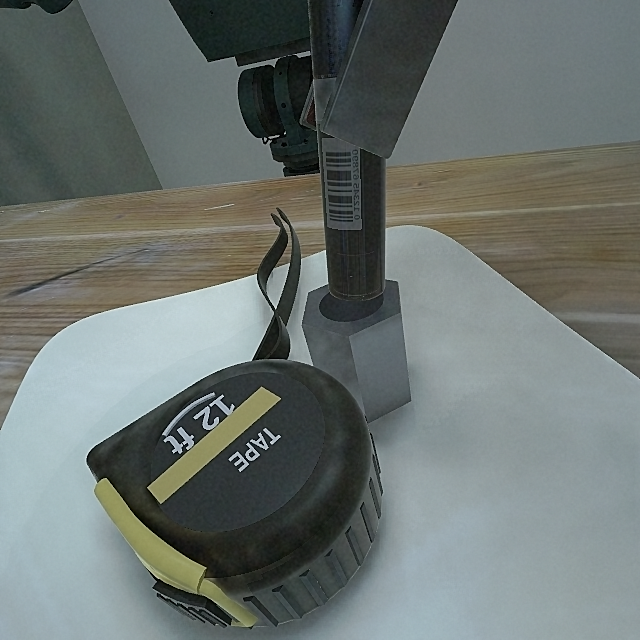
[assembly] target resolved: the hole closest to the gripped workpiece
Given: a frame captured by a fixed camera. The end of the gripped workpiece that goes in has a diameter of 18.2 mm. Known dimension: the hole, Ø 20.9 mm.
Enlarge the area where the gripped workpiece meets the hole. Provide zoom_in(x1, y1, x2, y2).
zoom_in(220, 120, 480, 380)
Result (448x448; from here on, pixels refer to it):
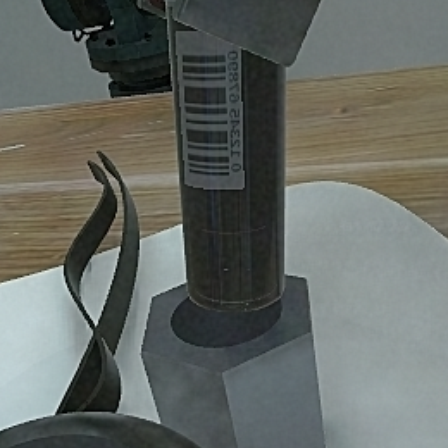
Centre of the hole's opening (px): (225, 313)
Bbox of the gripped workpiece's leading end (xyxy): [187, 273, 284, 315]
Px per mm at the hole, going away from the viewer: 3.0
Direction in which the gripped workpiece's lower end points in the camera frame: [0.07, 0.87, 0.48]
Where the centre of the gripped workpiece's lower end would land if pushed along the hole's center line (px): (237, 302)

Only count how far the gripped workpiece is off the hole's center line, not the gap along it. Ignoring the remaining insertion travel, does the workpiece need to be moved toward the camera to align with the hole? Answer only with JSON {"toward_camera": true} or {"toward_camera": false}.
{"toward_camera": true}

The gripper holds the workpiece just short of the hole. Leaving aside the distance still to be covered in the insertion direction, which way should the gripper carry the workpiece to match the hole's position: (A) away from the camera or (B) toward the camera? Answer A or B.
B

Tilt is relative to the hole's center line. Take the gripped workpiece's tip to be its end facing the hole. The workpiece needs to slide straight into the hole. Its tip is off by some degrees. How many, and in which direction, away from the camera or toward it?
7 degrees, toward the camera.

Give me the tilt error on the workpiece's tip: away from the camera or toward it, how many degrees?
Toward the camera, 7°

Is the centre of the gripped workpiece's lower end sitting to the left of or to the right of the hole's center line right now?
Right

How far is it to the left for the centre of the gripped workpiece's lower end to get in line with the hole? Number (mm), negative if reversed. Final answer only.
3

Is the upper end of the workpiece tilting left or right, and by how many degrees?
Right, 8 degrees

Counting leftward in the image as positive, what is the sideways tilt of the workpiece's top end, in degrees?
-8°
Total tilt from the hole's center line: 10 deg
